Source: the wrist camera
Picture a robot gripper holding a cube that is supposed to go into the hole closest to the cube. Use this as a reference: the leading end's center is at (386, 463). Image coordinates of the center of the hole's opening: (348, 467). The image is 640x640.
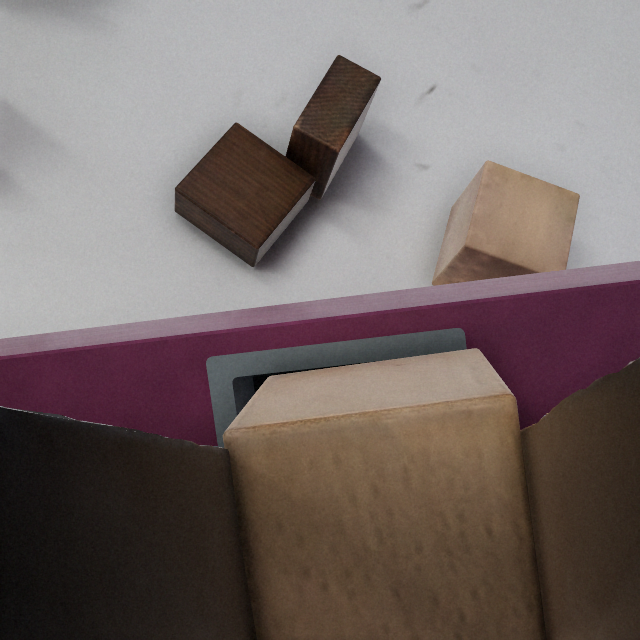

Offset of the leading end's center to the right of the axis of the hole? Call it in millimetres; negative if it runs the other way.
5.5
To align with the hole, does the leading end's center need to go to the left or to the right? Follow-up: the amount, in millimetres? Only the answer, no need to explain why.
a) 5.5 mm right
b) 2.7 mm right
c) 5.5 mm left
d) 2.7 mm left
c
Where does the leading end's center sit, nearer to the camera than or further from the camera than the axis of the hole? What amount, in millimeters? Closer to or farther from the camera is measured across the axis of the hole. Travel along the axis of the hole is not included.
Nearer, 2.4 mm
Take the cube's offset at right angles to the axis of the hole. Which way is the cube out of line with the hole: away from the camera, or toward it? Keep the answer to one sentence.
It is out of line toward the camera.
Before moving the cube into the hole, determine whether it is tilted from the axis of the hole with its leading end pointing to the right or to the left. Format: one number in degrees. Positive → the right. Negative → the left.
0
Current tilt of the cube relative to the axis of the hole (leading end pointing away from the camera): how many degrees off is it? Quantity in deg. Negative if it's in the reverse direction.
-1
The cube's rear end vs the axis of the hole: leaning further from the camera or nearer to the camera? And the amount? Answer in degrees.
Further, 1 degree
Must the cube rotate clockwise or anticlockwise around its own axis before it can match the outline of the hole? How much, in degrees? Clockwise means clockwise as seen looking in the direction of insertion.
Clockwise, 1 degree
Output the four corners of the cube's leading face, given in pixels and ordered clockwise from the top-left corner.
(266, 375), (479, 346), (506, 552), (298, 574)
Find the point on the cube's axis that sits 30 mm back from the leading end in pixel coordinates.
(386, 553)
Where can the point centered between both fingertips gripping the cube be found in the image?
(378, 430)
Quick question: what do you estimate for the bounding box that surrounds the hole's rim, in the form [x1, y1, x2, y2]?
[231, 353, 465, 575]
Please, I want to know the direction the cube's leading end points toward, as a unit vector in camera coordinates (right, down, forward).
[0.09, -0.12, 0.99]
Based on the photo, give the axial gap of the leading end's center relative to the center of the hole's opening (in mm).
4.6 mm
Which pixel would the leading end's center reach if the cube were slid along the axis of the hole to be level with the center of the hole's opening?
(386, 454)
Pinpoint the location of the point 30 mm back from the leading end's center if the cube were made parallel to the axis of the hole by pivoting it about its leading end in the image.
(388, 550)
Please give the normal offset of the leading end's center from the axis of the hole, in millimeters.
6.0 mm
